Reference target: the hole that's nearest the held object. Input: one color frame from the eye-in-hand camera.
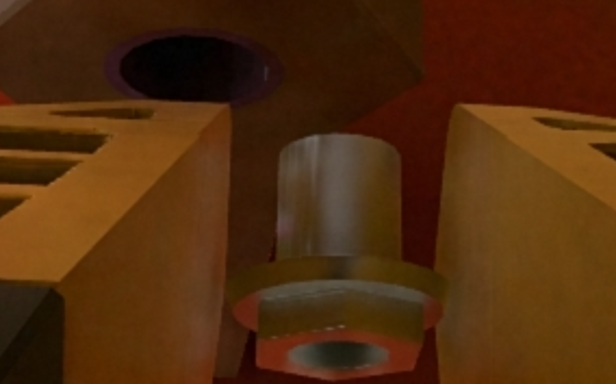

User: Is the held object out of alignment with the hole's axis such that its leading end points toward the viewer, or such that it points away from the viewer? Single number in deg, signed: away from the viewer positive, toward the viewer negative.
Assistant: -3
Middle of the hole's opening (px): (193, 71)
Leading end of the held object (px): (339, 157)
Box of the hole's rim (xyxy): [119, 35, 267, 105]
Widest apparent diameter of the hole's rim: 148 px
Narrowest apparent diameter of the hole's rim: 69 px
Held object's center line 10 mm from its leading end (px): (338, 308)
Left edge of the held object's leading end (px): (278, 156)
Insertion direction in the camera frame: [-0.01, -0.81, 0.59]
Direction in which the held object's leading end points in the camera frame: [0.00, -0.84, 0.55]
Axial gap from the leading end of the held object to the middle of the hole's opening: 6.1 mm
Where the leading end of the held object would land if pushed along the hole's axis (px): (339, 73)
